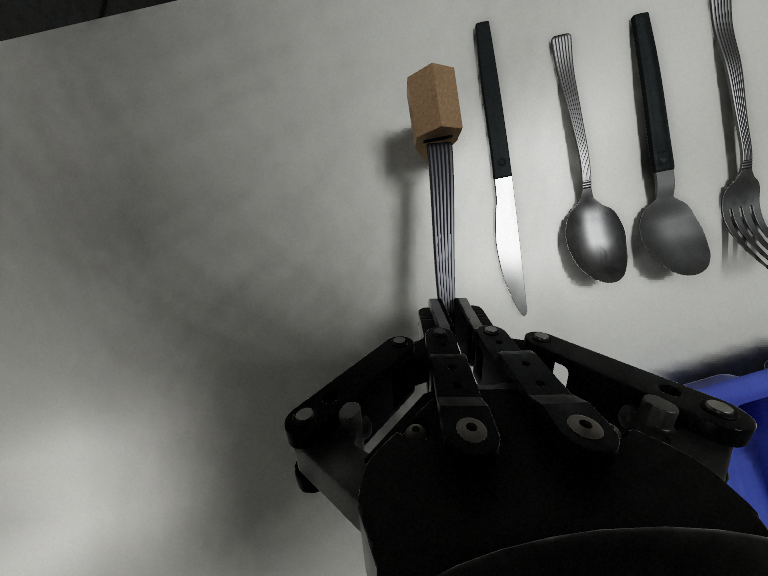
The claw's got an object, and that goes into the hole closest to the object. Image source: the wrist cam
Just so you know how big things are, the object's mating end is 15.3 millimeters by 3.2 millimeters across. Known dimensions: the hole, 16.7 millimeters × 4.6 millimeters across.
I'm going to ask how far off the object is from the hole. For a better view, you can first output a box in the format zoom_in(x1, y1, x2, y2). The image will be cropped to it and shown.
zoom_in(360, 80, 500, 220)
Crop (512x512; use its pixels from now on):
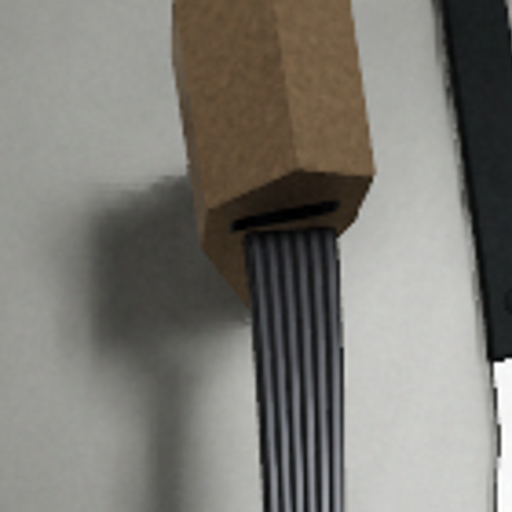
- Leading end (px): (289, 229)
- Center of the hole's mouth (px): (284, 215)
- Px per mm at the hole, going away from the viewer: 2.5
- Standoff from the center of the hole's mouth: 2.4 mm
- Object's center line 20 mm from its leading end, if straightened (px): (308, 351)
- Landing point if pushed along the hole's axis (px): (287, 214)
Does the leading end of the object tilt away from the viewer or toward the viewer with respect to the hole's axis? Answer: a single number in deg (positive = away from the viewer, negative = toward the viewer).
8
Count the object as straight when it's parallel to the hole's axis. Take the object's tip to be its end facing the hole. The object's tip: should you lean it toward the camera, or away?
toward
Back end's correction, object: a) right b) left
a
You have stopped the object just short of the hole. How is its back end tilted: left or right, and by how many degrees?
Left, 6°
